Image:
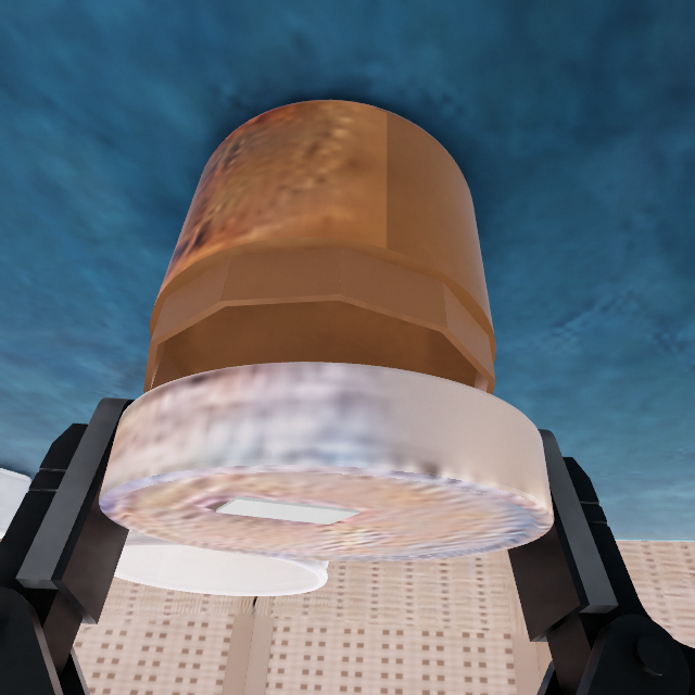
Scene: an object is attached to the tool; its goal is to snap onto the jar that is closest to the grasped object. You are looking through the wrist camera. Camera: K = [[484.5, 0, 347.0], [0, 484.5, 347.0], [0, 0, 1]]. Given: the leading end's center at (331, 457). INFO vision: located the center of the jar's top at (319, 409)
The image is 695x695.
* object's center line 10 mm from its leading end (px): (328, 506)
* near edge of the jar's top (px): (325, 293)
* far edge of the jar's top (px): (316, 474)
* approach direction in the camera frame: [0.04, -0.80, 0.59]
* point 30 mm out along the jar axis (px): (306, 551)
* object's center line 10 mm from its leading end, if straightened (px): (328, 504)
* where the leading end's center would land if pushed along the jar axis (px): (334, 412)

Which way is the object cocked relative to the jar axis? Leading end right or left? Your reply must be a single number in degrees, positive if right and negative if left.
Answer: -1.2

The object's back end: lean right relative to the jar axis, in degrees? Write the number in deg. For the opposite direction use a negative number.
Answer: 1.2

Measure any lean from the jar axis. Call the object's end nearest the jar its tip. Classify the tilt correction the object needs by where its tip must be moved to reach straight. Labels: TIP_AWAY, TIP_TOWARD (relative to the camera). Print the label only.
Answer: TIP_AWAY

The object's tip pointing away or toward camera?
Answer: toward

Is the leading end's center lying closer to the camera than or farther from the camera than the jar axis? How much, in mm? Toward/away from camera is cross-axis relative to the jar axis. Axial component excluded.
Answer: farther, 0.6 mm
